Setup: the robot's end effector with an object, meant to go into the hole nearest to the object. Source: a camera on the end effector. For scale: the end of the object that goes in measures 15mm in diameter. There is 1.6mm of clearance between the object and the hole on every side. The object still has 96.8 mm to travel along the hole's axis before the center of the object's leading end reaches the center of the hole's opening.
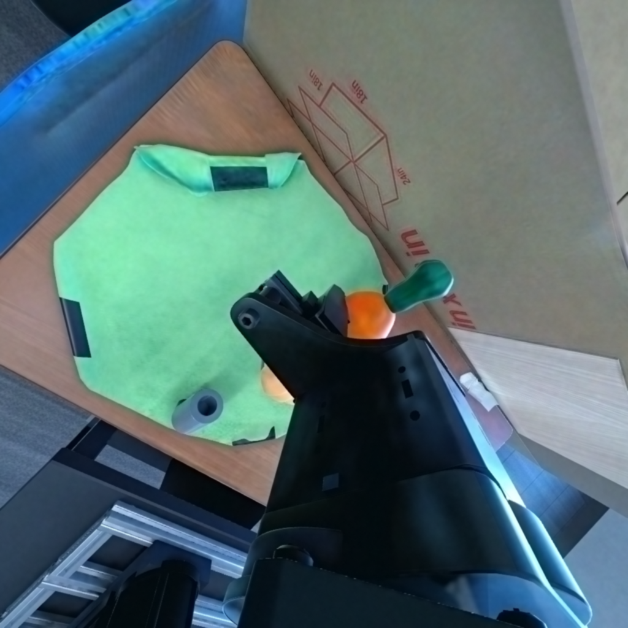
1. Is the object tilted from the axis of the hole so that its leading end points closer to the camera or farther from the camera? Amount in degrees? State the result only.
Closer, 0.8 deg
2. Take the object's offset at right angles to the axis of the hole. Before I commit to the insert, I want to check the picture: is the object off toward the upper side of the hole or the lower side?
It's off toward the lower side in the picture.
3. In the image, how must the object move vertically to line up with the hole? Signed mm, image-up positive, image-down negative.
+1.4 mm
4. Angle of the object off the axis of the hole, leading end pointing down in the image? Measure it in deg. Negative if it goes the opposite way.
0.0
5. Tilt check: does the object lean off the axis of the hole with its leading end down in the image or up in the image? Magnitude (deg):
0.0 deg
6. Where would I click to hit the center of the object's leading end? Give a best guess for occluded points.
(271, 369)
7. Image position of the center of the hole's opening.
(207, 405)
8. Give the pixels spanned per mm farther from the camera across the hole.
1.1
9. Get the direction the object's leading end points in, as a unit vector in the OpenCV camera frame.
[-0.71, 0.49, 0.51]
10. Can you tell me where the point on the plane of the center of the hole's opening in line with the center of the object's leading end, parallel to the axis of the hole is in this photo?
(207, 406)
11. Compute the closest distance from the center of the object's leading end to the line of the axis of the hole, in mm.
1.5 mm
